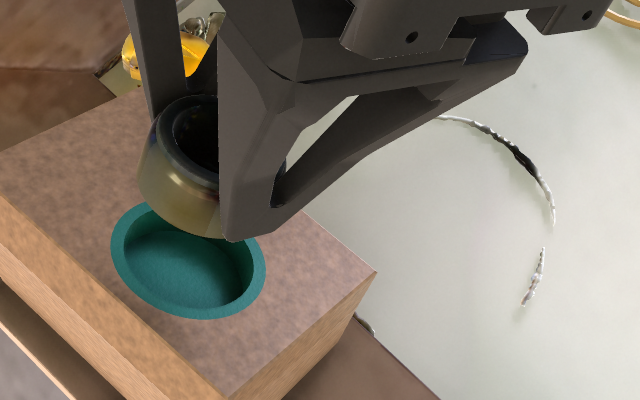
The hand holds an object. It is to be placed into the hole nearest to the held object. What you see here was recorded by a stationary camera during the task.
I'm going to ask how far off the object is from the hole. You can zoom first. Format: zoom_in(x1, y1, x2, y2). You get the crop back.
zoom_in(80, 60, 380, 360)
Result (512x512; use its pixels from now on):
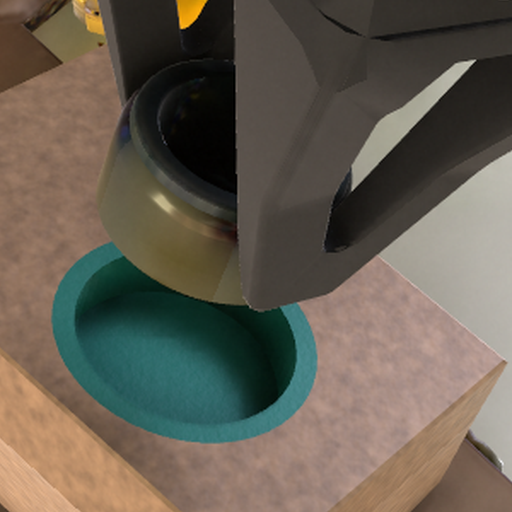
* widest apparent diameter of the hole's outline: 228 px
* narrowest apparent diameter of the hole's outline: 165 px
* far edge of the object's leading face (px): (239, 147)
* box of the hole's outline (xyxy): [74, 250, 296, 424]

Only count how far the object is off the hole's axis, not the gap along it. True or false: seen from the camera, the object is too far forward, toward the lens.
True
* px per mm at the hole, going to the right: 6.2
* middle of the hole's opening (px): (187, 333)

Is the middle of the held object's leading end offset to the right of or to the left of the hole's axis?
left

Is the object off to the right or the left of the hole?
It's off to the left.
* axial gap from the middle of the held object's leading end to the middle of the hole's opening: 30 mm
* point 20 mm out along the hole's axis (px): (220, 250)
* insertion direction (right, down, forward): [-0.34, 0.68, 0.65]
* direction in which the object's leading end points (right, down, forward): [-0.35, 0.67, 0.65]
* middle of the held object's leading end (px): (211, 219)
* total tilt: 1°
